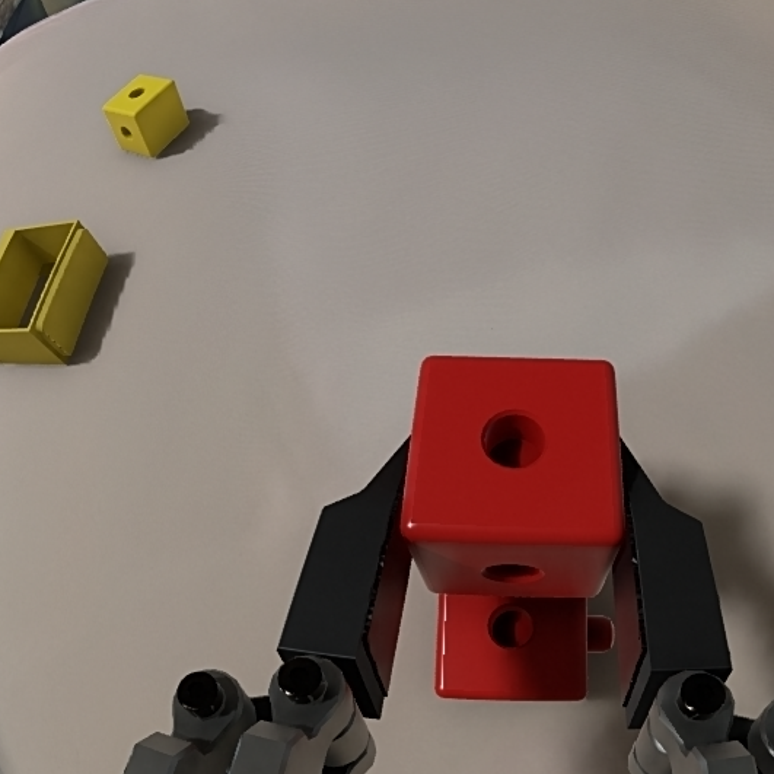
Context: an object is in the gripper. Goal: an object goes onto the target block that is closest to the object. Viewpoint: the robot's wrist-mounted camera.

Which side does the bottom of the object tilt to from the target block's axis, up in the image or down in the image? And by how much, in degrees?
Down, 6°
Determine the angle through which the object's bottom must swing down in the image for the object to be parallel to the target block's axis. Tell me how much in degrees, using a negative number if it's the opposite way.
-6
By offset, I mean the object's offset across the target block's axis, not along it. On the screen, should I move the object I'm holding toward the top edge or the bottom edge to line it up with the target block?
bottom
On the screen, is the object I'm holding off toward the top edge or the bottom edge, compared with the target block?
top
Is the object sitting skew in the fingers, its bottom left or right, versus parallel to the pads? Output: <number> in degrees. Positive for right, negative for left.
0
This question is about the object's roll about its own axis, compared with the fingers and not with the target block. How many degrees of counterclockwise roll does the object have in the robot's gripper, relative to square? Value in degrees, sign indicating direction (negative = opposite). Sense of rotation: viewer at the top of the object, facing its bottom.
1
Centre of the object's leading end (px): [515, 519]
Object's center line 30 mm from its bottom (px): [515, 452]
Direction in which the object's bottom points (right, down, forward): [-0.03, 0.57, 0.82]
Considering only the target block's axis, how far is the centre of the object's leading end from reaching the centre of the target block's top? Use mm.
Can't tell exactly from nearly end-on: probably 12 to 28 mm. A look from the side would settle it.
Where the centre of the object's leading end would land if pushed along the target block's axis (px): [514, 540]
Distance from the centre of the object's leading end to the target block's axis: 3.1 mm
